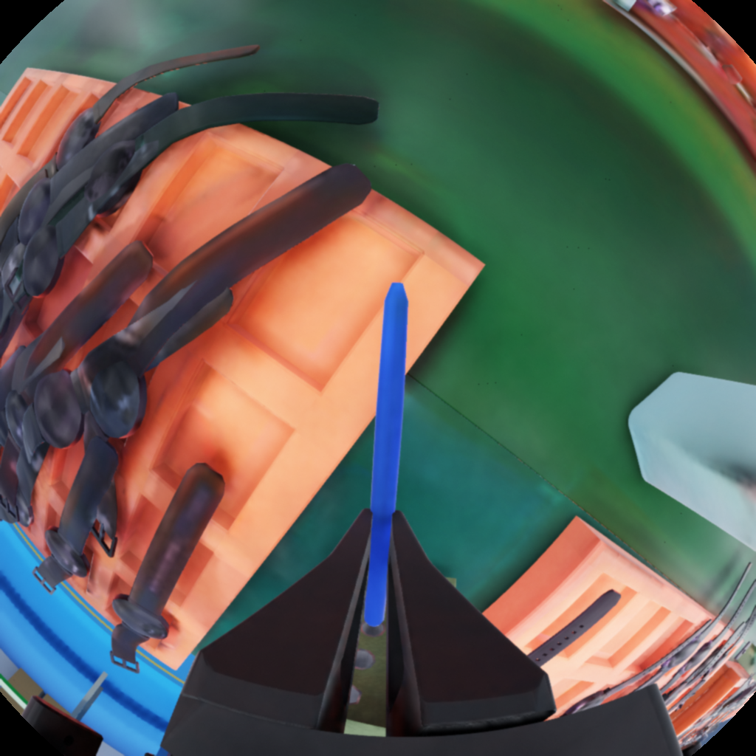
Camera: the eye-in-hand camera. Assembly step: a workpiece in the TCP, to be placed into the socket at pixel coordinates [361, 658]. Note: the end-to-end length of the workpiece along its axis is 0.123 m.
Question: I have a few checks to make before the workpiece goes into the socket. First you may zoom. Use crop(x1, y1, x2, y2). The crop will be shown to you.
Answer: crop(300, 540, 450, 690)
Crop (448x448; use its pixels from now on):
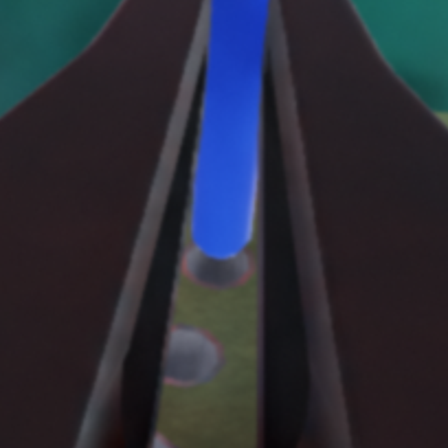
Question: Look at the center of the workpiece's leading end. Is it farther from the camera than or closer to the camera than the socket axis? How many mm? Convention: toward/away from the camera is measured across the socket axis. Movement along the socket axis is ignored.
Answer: farther, 9 mm
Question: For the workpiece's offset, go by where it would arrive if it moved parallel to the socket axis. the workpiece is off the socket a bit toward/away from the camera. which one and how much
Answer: away, 9 mm
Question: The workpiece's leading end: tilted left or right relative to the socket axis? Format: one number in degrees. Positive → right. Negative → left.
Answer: +1
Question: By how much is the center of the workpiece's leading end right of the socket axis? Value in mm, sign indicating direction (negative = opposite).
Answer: +3
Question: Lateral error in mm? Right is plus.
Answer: 3 mm
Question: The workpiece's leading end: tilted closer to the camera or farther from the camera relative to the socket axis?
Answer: farther
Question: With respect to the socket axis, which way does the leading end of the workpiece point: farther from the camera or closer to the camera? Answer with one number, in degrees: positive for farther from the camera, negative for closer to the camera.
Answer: +2
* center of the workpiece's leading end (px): [220, 244]
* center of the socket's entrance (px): [182, 354]
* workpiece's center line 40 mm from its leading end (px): [238, 20]
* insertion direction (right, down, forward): [-0.08, 0.99, 0.12]
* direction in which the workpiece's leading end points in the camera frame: [-0.06, 0.99, 0.15]
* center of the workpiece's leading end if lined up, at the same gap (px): [188, 291]
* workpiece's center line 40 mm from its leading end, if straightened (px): [244, 15]
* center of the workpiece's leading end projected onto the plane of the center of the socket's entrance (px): [212, 309]
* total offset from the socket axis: 10 mm
